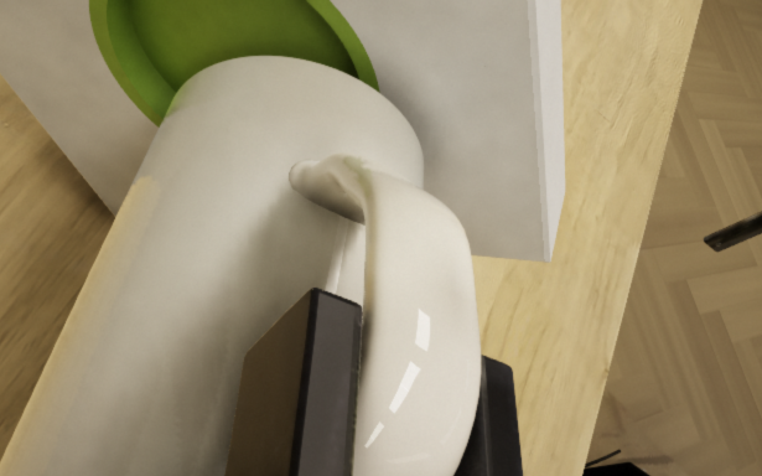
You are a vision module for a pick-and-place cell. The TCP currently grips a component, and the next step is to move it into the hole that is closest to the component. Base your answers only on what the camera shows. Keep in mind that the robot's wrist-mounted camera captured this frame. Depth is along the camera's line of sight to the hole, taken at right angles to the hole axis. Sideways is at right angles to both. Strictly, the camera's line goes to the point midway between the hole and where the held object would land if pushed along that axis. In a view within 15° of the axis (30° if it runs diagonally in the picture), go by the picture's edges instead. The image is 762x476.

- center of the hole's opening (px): (235, 78)
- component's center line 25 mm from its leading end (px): (280, 227)
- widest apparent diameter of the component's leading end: 257 px
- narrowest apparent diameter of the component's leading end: 164 px
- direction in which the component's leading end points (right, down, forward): [0.12, -0.87, 0.48]
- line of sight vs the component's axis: 51 deg
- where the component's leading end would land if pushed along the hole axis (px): (308, 130)
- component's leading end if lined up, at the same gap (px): (222, 99)
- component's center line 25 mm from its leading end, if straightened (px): (263, 221)
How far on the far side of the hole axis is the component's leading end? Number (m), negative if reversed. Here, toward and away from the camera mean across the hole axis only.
0.0028
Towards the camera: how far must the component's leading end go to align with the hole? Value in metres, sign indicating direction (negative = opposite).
0.0028
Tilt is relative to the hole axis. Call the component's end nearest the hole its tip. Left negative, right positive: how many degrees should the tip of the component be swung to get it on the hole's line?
10°
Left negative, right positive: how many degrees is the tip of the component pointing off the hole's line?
-10°
